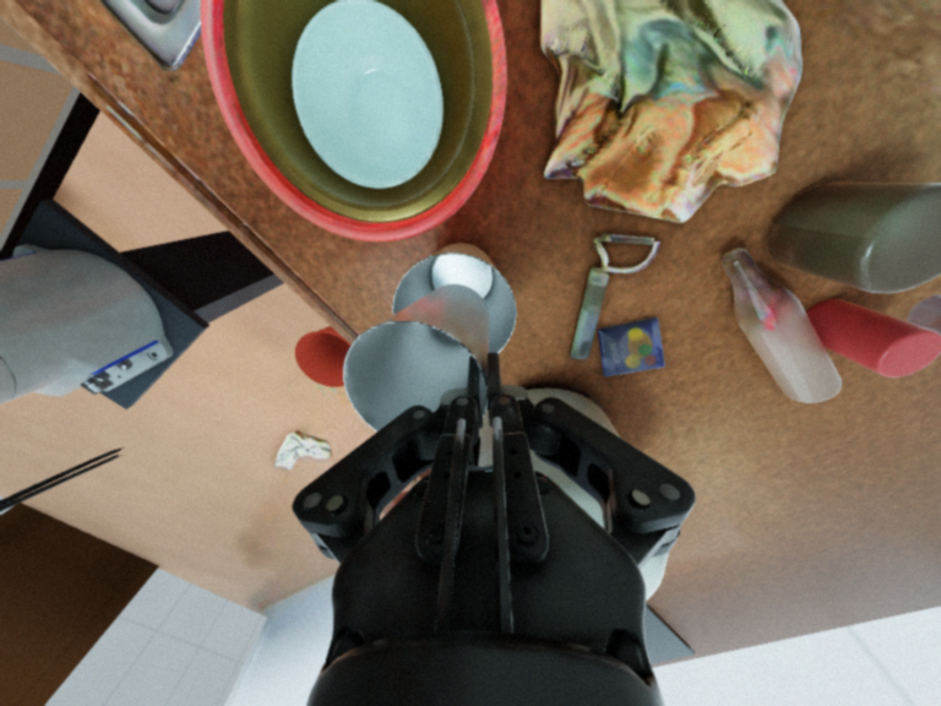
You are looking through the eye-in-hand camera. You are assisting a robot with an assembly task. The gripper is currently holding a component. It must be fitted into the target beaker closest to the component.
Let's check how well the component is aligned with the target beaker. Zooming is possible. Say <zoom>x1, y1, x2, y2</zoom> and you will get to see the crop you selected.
<zoom>310, 200, 550, 440</zoom>
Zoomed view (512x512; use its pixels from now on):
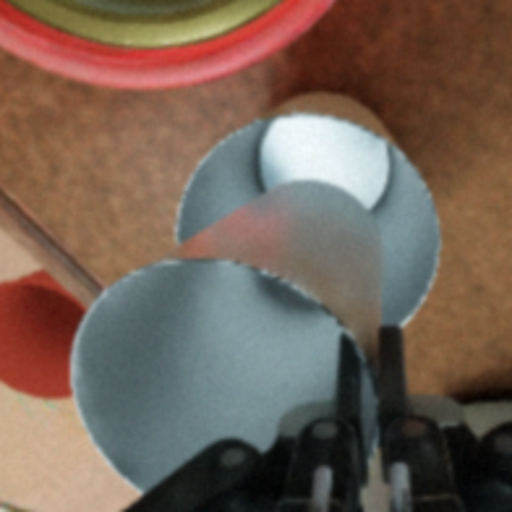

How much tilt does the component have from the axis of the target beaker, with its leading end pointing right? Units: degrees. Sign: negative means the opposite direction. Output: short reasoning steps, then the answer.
Leading end at (312, 248)
50 mm back along its center line: (284, 297)
If it were straight, that would be at (303, 304)
The difference has a component of 19.5 px left
At about 2.93 px/mm, that's 19.5 / 2.93 = 6.7 mm
Its rear end leans asin(6.7 / 50) = 8° that way, so its leading end points right
Answer: 8

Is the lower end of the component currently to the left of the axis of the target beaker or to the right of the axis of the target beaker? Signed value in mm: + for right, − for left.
2.0

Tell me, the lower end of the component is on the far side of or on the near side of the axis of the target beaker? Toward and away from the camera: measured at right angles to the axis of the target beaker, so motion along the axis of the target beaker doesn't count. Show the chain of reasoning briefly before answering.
Leading end at (312, 248), target beaker at (307, 248)
Gap along the axis ≈ 10.3 mm
Pushed straight in, it lands at (314, 238)
Its miss has a component of 11.0 px to the near side
Scale that way ≈ 2.2 px/mm
Offset = 11.0 / 2.2 = 5.0 mm
Answer: near side

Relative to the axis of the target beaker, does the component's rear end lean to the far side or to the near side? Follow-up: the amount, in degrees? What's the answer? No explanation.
1 deg to the near side

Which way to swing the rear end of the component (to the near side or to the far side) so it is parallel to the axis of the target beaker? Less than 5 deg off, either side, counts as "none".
none
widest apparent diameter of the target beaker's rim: 260 px
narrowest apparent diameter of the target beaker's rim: 240 px
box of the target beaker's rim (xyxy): [178, 116, 436, 358]
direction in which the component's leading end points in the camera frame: [0.15, -0.44, 0.89]
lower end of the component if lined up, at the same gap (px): (306, 258)
